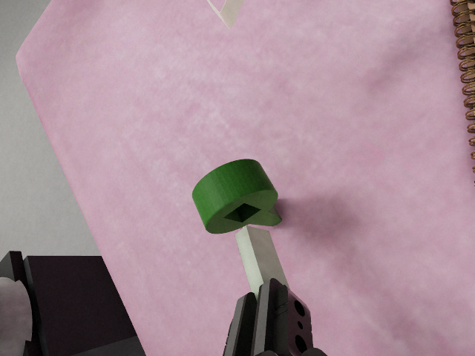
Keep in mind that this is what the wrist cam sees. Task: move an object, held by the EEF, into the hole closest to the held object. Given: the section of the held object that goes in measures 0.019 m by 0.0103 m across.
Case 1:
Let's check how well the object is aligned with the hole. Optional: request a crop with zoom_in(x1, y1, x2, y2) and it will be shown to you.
zoom_in(200, 170, 310, 280)
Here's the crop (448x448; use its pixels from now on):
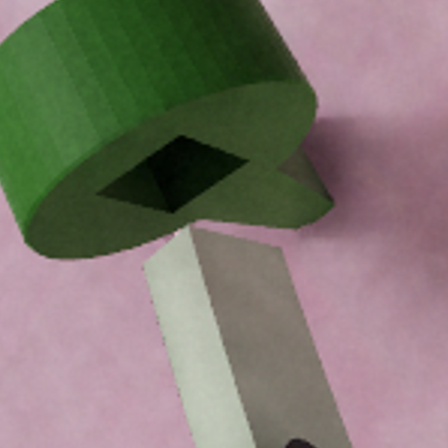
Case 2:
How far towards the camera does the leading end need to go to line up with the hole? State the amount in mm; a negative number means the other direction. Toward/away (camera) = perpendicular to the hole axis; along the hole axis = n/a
0.7
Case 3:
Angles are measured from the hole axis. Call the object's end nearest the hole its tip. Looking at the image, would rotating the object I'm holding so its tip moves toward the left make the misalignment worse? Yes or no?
No
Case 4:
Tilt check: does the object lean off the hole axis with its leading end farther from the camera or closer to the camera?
Farther
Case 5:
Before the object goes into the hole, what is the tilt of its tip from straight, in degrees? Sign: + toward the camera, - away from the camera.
-12°
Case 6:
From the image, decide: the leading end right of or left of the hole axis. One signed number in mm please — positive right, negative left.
-0.4
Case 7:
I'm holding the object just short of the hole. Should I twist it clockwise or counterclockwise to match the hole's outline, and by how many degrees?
Clockwise, 14 degrees.
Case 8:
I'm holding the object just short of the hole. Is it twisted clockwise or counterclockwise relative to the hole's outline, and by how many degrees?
Counterclockwise, 14 degrees.
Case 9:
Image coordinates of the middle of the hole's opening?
x=176, y=176
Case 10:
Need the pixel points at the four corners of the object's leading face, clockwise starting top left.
x=141, y=264, x=187, y=224, x=281, y=247, x=236, y=283
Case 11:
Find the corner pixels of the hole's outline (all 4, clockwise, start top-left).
x=94, y=194, x=180, y=134, x=250, y=160, x=172, y=213
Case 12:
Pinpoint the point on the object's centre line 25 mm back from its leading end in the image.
x=274, y=422
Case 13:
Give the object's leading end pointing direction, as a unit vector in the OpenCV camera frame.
[-0.28, -0.72, 0.63]
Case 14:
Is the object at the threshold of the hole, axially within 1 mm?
No
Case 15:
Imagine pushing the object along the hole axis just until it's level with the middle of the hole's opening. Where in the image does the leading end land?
x=174, y=179
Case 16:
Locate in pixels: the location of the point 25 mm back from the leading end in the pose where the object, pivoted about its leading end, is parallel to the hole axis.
x=298, y=422
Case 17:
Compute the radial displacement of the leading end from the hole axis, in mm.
0.8 mm
